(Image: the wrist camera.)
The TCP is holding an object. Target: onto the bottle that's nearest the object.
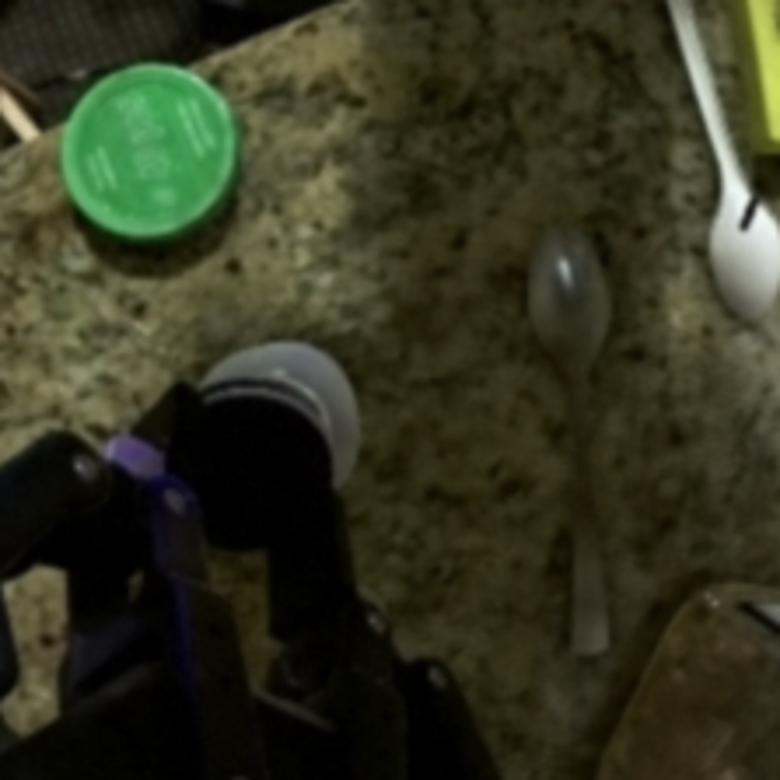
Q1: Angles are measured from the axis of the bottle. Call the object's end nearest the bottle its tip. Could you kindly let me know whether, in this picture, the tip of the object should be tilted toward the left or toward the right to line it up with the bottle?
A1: The tip should be tilted toward the right.
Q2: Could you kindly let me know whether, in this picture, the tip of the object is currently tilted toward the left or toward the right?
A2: The tip is tilted toward the left.
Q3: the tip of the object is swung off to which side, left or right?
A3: left
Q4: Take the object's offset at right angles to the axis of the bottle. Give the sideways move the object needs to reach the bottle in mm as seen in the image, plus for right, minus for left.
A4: +4.3 mm
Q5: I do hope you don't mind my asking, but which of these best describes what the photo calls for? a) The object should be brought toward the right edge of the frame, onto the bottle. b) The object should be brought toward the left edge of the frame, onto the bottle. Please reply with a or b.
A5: a
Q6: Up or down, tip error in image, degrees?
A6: Up 20°
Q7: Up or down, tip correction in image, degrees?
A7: Down 20°
